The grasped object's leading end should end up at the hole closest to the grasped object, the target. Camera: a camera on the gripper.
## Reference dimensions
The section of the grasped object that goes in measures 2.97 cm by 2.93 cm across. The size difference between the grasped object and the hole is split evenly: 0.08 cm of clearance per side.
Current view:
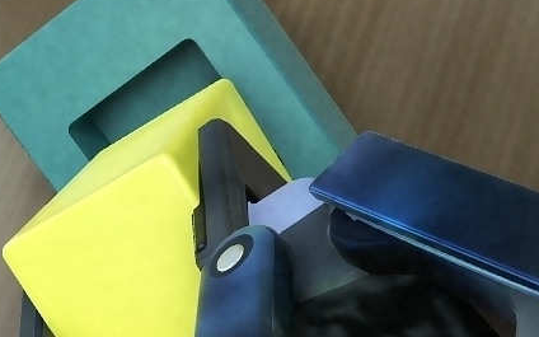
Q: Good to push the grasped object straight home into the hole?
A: No. Roll the grasped object 5° counterclockwise, as seen from its rear end. Shift the grasped object 6.8 mm left and 4.4 mm up in the image. Then slide it straight in.
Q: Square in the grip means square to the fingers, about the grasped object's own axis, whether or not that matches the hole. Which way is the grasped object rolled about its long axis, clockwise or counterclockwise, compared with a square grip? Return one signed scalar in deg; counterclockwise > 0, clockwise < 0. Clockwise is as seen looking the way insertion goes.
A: -6
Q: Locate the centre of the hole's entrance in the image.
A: (174, 148)
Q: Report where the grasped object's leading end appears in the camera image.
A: (202, 183)
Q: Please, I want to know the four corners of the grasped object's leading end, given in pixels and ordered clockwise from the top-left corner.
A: (95, 154), (227, 74), (313, 213), (179, 286)
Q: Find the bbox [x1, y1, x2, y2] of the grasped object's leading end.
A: [95, 74, 313, 286]
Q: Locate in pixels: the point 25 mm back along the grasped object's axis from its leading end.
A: (178, 222)
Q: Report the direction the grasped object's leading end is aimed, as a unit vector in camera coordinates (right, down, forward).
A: [0.22, -0.27, 0.94]
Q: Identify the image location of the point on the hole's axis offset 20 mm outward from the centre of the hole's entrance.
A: (153, 173)
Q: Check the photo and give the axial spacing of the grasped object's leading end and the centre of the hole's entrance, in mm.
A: 8.0 mm
